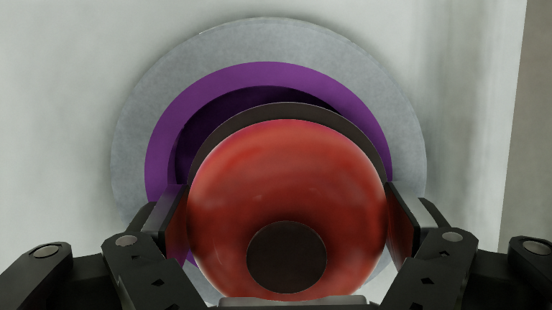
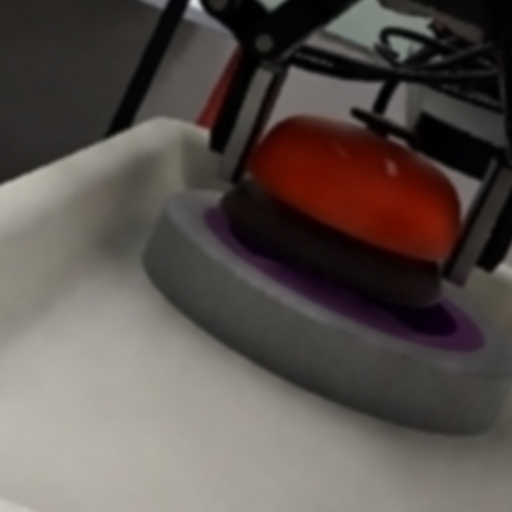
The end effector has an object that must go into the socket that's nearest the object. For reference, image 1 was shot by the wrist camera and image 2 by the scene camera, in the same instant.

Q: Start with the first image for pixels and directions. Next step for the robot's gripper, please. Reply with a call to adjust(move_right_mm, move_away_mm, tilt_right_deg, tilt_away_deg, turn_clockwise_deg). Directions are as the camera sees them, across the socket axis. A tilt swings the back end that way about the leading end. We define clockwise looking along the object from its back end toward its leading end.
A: adjust(-7.0, -3.5, 0, 0, 0)
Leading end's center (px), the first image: [287, 195]
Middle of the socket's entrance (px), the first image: [268, 183]
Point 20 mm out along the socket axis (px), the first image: [266, 206]
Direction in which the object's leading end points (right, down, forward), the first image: [0.00, -0.32, 0.95]
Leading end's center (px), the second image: [326, 251]
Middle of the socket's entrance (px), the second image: [342, 273]
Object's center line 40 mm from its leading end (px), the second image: [379, 131]
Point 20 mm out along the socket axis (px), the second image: [369, 213]
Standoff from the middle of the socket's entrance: 3 mm
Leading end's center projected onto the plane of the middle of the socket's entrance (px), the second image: [322, 260]
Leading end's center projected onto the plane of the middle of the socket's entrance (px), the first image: [287, 192]
